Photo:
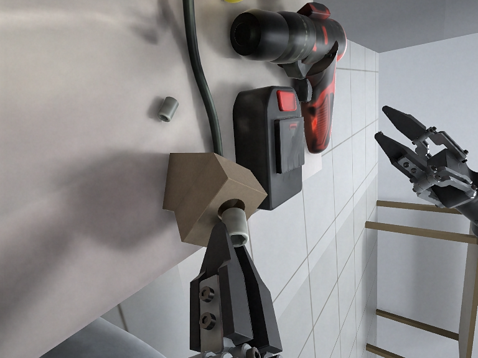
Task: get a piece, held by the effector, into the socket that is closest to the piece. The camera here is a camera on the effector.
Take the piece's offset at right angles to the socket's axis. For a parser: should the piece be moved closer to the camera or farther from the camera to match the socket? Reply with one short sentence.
It should be moved closer to the camera.

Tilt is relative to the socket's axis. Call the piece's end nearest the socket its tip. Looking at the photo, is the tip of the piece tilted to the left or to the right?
To the right.

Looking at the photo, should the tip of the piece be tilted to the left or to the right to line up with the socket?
To the left.

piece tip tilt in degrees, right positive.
16.0
